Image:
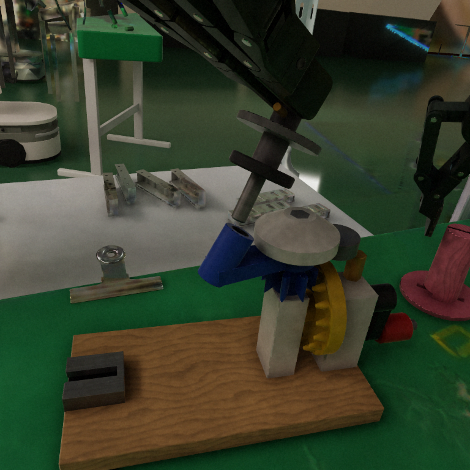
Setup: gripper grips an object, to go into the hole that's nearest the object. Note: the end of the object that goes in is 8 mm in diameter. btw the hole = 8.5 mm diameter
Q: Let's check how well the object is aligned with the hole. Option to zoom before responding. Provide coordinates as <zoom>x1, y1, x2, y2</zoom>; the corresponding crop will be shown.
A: <zoom>190, 160, 290, 260</zoom>
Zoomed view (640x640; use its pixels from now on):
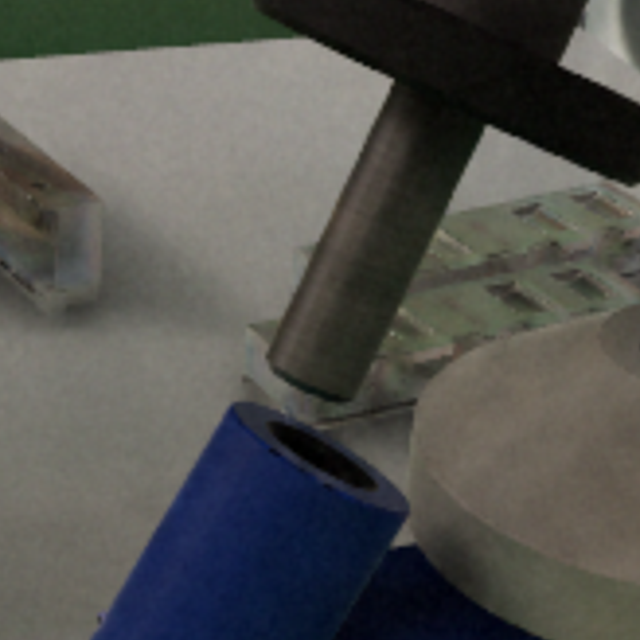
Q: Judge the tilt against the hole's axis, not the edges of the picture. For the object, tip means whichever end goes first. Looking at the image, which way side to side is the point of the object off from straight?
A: Right
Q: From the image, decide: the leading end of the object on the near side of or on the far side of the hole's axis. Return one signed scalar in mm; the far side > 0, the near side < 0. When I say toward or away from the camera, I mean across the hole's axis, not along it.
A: -3.2
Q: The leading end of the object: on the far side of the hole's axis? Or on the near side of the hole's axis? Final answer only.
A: near side
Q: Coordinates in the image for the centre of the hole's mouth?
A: (321, 457)
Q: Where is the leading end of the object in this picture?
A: (306, 386)
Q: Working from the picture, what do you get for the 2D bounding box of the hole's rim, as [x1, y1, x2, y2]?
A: [275, 428, 369, 486]
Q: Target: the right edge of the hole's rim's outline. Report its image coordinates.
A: (369, 484)
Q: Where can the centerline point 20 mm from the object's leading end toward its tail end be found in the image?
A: (415, 155)
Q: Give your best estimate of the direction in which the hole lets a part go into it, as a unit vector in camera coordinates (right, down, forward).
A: [-0.49, 0.84, 0.23]
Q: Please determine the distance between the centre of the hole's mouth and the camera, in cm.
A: 21.9 cm
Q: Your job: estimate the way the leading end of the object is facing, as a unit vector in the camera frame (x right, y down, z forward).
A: [-0.42, 0.89, 0.18]
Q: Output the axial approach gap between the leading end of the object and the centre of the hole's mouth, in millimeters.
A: 5.1
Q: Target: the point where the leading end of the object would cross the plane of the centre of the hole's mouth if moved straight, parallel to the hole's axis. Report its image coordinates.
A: (275, 440)
